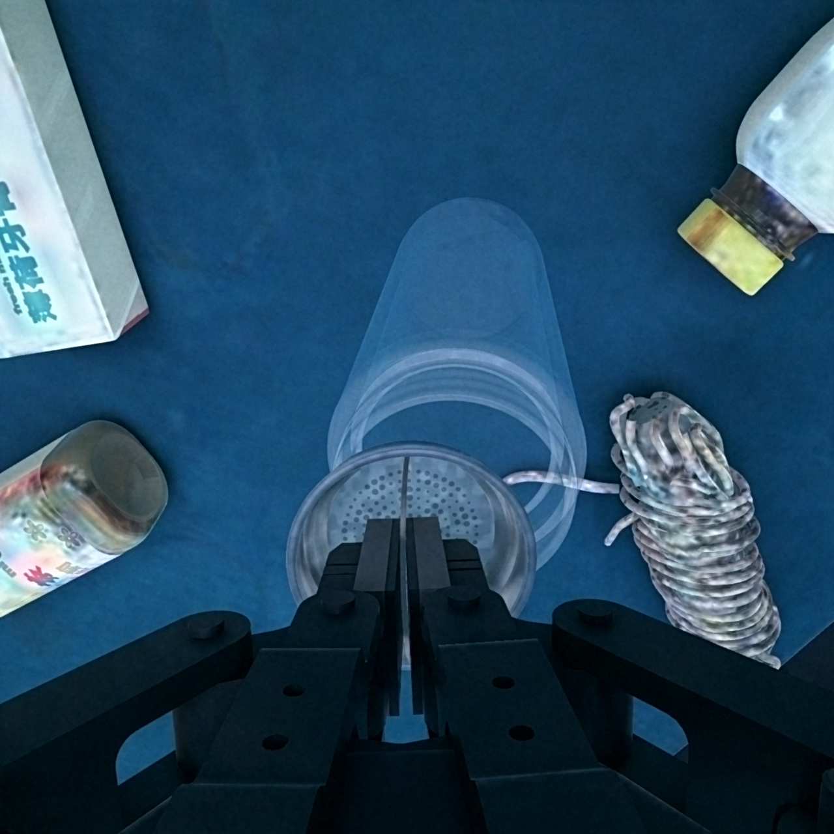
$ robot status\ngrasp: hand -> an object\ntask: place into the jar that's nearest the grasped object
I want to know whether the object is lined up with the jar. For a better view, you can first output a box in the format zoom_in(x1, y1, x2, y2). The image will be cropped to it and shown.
zoom_in(240, 260, 720, 740)
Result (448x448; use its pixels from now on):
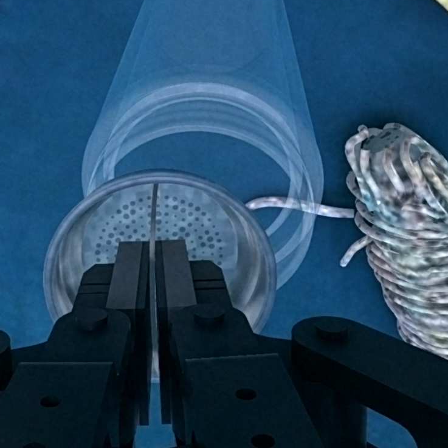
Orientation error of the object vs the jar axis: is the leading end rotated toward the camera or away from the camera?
Away
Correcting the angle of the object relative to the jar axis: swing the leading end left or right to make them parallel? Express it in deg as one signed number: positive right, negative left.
5
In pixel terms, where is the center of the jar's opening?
(197, 225)
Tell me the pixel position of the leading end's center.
(159, 253)
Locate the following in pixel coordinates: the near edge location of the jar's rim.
(209, 132)
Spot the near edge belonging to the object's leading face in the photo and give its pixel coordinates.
(166, 169)
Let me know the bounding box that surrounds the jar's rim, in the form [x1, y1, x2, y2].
[94, 133, 303, 308]
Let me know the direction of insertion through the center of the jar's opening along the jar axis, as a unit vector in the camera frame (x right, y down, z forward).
[0.08, -0.46, 0.89]
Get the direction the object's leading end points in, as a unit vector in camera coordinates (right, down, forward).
[-0.02, -0.31, 0.95]
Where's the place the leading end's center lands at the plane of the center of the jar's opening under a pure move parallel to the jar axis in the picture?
(163, 224)
